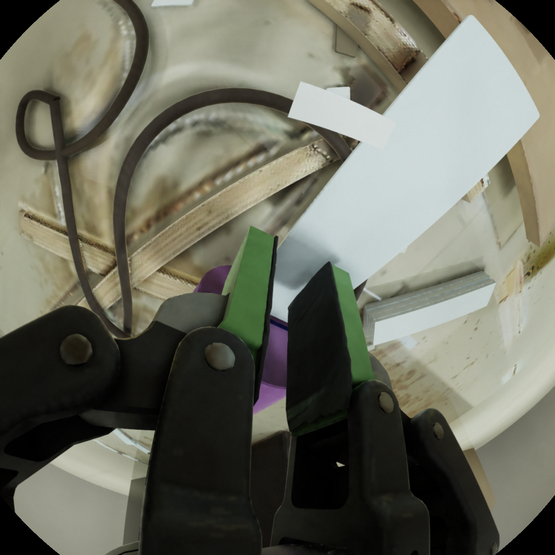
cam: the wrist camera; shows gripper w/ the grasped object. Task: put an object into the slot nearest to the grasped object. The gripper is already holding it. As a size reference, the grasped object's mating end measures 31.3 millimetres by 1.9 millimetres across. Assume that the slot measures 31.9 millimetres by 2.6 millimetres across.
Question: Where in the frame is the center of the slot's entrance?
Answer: (266, 319)
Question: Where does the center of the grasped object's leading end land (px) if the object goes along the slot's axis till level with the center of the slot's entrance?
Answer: (268, 317)
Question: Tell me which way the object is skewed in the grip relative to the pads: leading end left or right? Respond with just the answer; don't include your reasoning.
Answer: Left
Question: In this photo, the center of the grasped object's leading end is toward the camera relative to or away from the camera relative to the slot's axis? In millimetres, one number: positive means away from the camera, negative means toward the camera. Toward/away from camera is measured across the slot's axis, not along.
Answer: +2
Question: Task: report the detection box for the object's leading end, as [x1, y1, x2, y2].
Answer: [238, 297, 301, 329]
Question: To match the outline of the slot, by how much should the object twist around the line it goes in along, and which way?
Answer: Anticlockwise, 7°.
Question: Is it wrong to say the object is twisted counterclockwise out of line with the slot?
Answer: Yes
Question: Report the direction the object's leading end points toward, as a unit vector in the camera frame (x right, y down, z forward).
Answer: [-0.48, 0.56, 0.67]
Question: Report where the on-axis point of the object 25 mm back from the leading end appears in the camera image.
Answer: (303, 282)
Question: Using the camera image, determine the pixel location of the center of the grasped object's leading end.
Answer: (271, 314)
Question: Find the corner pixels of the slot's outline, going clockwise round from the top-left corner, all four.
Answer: (235, 302), (293, 329), (294, 334), (235, 306)
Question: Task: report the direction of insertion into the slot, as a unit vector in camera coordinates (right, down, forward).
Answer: [-0.62, 0.66, 0.42]
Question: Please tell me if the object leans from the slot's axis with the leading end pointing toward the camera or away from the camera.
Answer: Away
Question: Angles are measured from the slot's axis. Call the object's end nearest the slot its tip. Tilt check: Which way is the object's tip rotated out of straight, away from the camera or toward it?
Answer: The tip is rotated 17° away from the camera.
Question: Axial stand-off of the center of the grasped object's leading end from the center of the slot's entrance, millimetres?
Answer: 2 mm
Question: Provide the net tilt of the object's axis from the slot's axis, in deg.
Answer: 17
